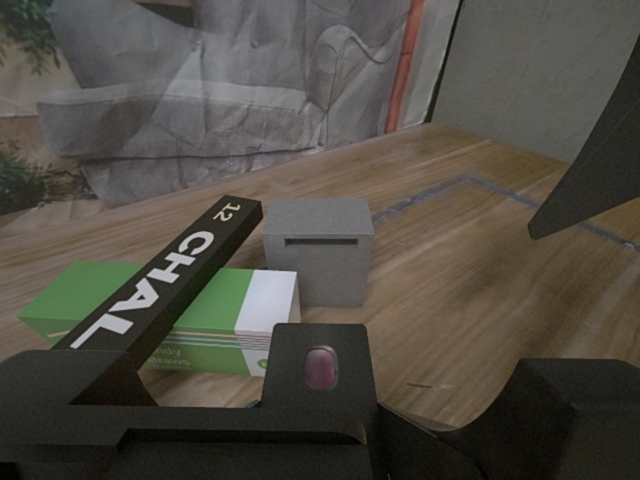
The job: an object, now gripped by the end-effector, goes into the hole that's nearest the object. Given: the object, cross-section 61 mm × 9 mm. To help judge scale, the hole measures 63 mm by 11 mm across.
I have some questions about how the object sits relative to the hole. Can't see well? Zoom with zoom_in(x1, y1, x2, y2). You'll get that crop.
zoom_in(180, 190, 430, 440)
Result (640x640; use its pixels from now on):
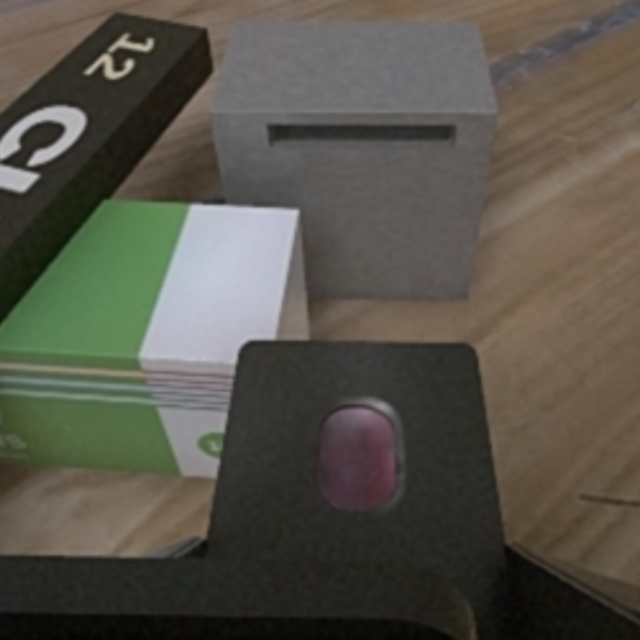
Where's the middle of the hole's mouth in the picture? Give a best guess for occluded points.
[361, 137]
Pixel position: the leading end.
[358, 350]
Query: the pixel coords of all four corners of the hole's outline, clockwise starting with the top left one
[266, 124], [457, 124], [454, 149], [269, 148]
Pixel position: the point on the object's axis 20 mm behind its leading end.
[357, 422]
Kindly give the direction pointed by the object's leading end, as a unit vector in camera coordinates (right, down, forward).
[0.01, -0.60, 0.80]
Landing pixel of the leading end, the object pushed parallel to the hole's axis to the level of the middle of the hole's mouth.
[360, 157]
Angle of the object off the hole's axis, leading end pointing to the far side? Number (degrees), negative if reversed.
3
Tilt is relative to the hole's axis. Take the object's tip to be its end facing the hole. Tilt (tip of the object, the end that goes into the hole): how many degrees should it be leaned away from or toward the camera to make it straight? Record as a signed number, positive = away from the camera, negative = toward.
-3°
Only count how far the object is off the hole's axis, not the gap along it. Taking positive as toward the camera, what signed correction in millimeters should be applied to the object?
+9 mm
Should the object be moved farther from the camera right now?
No
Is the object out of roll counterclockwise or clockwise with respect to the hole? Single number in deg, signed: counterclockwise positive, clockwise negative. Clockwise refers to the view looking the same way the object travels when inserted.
-1
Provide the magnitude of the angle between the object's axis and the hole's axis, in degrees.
3
